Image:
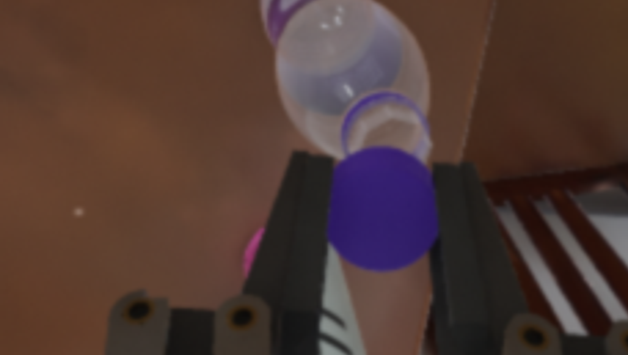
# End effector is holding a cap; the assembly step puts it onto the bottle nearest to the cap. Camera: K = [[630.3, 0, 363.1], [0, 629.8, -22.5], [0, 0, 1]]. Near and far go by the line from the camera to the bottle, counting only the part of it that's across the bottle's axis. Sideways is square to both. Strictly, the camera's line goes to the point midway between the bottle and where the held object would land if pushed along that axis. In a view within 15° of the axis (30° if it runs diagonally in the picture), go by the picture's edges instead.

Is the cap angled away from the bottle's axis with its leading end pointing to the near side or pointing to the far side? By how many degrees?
far side, 6°

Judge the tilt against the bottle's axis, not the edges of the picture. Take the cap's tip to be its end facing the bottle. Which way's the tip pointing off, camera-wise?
Away from the camera.

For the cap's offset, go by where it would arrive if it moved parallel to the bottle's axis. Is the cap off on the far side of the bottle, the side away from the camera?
No

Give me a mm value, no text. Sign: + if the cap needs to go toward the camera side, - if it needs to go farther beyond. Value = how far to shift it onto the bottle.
-6.5

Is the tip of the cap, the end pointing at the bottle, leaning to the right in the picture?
Yes

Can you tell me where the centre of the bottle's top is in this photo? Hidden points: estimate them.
[393, 151]

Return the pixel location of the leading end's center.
[381, 198]

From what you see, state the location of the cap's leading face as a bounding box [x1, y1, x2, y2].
[324, 145, 437, 248]

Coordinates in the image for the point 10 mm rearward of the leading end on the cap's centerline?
[381, 218]

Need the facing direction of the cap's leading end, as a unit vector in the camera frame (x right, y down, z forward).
[0.02, -0.21, 0.98]

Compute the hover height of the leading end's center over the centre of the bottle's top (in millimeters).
29.5 mm

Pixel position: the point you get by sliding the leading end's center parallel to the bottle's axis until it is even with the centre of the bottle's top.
[359, 150]

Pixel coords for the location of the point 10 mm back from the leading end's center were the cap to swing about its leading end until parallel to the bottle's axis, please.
[389, 217]
